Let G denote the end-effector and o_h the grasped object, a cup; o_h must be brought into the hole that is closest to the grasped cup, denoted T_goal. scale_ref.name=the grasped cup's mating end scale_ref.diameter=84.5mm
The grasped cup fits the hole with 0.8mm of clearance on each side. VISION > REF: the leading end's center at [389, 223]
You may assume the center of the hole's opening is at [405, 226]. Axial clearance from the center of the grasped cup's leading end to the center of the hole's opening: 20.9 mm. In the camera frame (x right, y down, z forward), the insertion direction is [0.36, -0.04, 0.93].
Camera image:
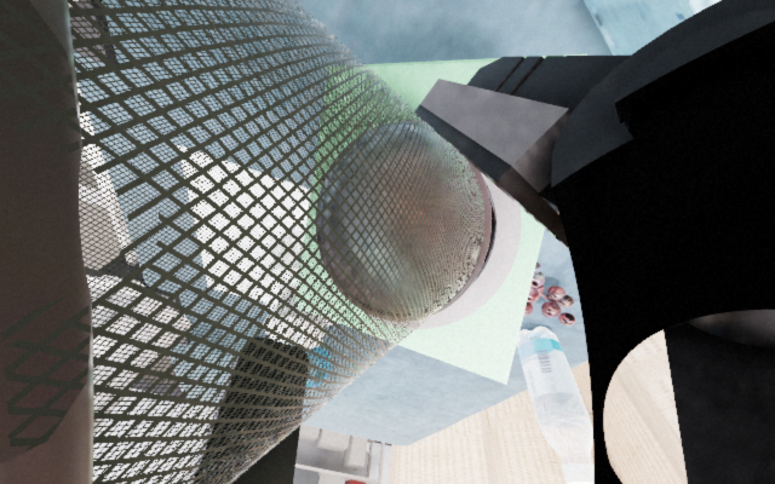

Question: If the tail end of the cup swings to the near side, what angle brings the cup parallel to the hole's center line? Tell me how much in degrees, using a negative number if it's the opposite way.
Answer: 10
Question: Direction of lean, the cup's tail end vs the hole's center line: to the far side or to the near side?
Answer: far side
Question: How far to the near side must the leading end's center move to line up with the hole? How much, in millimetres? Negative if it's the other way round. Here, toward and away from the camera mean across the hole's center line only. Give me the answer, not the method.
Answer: 0.8
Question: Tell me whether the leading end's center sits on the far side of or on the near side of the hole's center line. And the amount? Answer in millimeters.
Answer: far side, 0.8 mm
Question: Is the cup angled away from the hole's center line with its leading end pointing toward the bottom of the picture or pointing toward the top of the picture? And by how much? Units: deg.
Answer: up, 1 deg
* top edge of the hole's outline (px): [411, 140]
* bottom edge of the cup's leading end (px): [383, 317]
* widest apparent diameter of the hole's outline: 170 px
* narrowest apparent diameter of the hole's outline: 162 px
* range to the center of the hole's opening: 13.1 cm
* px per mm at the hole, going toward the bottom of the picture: 2.0
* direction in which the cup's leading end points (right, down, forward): [0.51, -0.05, 0.86]
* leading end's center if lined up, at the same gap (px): [390, 225]
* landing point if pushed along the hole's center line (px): [403, 224]
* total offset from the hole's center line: 1.0 mm
